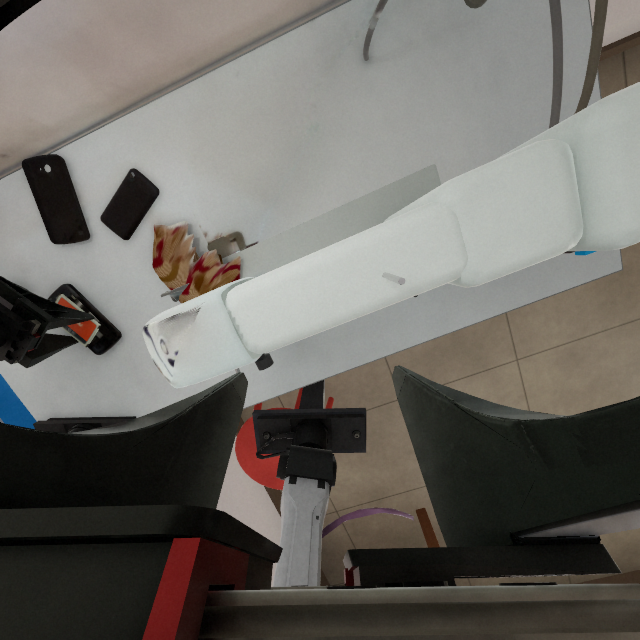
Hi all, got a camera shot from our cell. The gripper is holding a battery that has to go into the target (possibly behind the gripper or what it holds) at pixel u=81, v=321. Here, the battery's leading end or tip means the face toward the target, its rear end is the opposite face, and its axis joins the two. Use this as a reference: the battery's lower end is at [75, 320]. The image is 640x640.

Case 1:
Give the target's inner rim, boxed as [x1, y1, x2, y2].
[52, 293, 109, 348]
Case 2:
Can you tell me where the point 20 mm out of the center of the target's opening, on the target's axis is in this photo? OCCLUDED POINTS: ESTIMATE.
[70, 324]
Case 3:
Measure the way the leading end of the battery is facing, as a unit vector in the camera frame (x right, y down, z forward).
[0.10, -0.20, 0.98]
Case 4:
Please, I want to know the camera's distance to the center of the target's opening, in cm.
63.3 cm
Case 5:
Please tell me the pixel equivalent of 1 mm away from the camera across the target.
0.5
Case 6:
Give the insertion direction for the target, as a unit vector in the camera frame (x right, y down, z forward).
[0.03, -0.26, 0.97]
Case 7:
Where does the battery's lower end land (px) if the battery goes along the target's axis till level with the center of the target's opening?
[78, 319]
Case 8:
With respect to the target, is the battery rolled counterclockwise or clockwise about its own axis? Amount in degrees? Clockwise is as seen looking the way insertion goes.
10° counterclockwise
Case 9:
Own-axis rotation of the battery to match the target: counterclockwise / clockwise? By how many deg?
10° clockwise
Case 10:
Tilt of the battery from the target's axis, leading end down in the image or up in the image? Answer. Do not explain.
down
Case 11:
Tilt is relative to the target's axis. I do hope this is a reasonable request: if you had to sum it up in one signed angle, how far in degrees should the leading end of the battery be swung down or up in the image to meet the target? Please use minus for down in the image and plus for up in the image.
+4°
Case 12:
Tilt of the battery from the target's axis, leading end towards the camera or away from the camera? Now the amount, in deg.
3° towards
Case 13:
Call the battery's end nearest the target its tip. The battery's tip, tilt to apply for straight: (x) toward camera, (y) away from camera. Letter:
y
